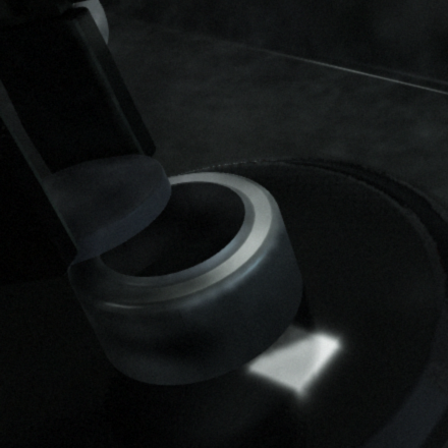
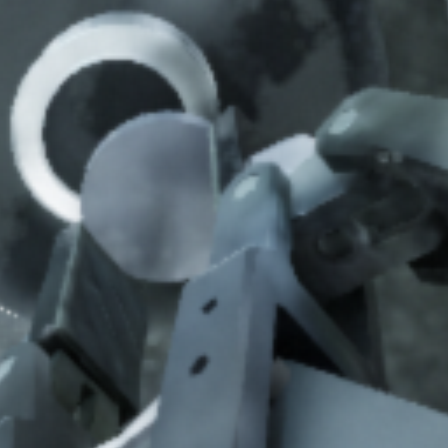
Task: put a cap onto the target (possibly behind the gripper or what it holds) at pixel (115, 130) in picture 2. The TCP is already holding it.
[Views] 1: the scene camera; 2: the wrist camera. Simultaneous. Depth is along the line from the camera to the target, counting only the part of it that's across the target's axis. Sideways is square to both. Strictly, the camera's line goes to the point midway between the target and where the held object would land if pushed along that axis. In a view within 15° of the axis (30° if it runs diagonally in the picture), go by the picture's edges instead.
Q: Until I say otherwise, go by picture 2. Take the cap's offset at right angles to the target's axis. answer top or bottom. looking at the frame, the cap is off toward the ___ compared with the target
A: bottom
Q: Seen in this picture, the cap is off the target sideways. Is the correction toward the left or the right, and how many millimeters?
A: Toward the left, 11.0 mm
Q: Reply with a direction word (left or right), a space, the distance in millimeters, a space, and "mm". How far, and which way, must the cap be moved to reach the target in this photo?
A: left 11.0 mm
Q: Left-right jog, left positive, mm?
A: 11.0 mm
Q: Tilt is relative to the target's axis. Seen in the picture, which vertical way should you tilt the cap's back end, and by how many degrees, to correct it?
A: Up, 9.8°
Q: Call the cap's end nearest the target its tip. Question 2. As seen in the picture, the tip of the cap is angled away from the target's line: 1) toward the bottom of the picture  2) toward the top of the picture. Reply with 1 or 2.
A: 2
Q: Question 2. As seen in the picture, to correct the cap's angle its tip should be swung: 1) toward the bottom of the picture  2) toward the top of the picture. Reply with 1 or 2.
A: 1
